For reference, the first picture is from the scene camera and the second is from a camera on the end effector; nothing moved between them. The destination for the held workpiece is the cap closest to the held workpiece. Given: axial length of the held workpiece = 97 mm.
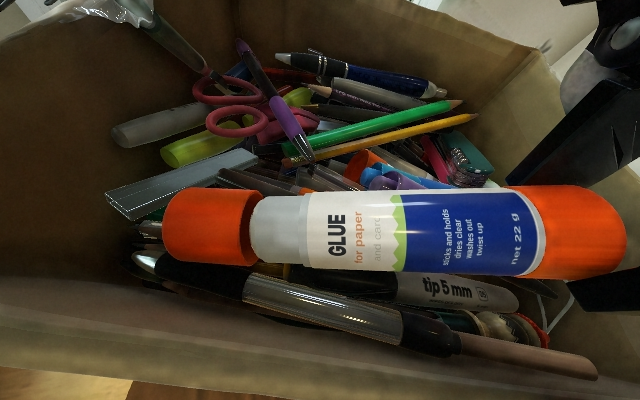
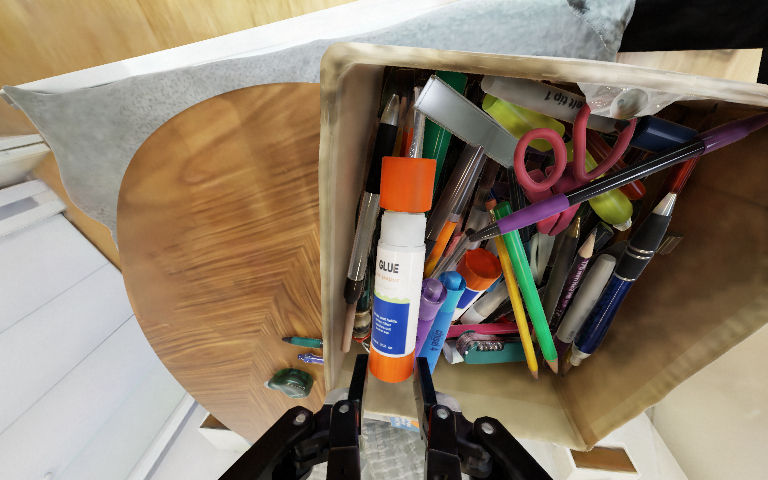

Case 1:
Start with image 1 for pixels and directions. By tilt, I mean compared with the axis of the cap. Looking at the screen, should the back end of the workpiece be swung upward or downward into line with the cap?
downward
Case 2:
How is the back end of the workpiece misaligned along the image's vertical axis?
Tilted up
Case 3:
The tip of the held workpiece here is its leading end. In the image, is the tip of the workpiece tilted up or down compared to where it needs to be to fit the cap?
down
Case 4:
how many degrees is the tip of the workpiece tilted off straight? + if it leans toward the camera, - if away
-7°
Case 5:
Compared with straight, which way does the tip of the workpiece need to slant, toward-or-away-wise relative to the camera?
Toward the camera
